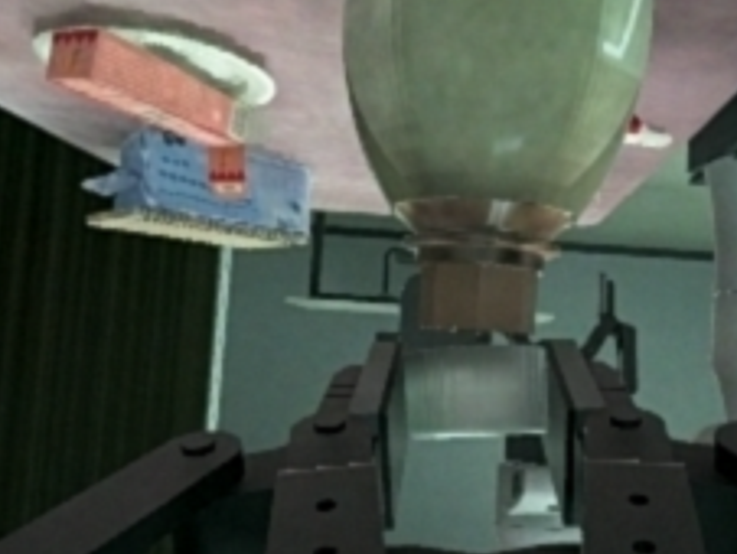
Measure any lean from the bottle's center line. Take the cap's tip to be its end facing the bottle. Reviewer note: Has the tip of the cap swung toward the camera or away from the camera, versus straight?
The tip has swung 7° away from the camera.
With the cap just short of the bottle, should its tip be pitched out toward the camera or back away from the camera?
Out toward the camera
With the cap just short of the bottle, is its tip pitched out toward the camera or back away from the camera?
Back away from the camera
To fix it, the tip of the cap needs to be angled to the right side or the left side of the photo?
It needs to be angled to the right side.
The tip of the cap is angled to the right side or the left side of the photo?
It is angled to the left side.
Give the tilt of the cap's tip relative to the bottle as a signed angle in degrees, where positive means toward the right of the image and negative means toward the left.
-6°
